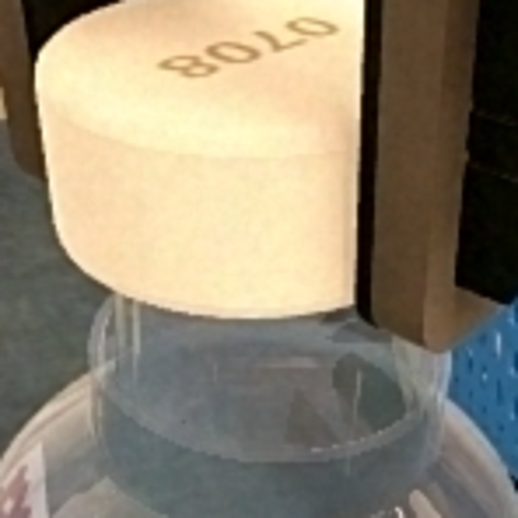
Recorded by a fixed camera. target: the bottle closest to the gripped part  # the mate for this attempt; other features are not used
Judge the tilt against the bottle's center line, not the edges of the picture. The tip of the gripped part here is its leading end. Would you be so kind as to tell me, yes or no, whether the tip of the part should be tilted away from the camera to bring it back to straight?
Yes

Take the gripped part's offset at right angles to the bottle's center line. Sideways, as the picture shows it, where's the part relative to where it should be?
Too far left

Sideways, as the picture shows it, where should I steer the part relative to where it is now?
Further right

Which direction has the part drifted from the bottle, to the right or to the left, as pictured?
It has drifted to the left.

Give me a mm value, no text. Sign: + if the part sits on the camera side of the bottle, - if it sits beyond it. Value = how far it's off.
-4.5

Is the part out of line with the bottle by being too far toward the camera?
No

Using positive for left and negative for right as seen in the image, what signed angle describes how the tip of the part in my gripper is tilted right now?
-5°

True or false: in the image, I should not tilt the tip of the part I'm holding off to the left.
False
